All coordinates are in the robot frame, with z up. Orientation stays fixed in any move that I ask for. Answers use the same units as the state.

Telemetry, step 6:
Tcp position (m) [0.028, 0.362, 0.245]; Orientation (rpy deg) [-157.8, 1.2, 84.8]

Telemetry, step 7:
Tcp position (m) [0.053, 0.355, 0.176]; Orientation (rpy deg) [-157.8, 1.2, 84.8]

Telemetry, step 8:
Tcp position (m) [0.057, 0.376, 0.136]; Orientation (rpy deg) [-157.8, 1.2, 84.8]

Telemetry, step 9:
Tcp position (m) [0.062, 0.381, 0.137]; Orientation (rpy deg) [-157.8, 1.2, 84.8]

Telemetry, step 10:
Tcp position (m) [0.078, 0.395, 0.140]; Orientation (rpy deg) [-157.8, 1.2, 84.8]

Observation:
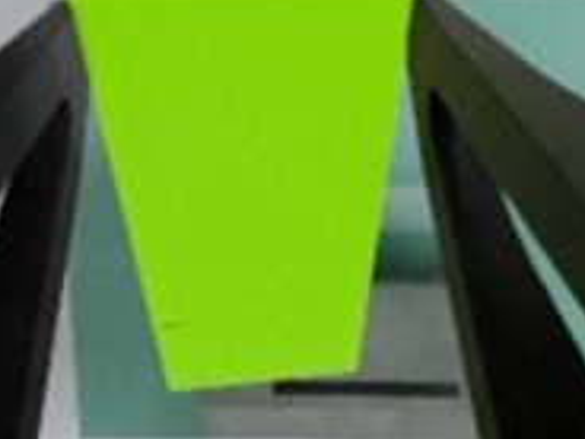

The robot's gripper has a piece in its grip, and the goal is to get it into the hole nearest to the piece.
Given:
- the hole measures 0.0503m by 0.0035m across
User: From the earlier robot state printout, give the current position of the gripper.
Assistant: [0.078, 0.395, 0.140]
